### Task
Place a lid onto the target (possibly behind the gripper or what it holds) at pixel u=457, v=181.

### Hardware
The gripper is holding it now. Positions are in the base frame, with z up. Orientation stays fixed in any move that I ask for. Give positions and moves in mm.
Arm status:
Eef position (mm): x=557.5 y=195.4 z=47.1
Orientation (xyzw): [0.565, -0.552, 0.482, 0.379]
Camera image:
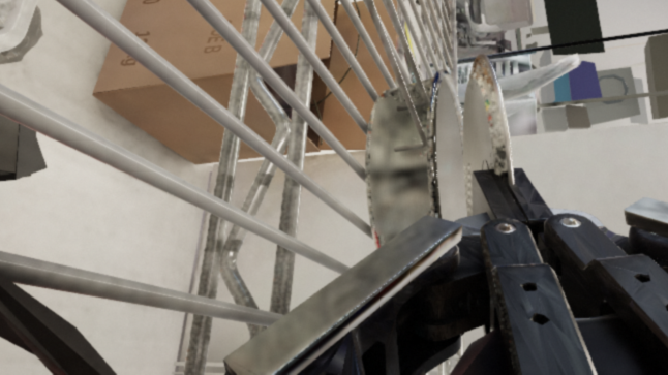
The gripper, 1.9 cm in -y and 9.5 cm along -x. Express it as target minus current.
x=-95.0 y=-19.0 z=0.0
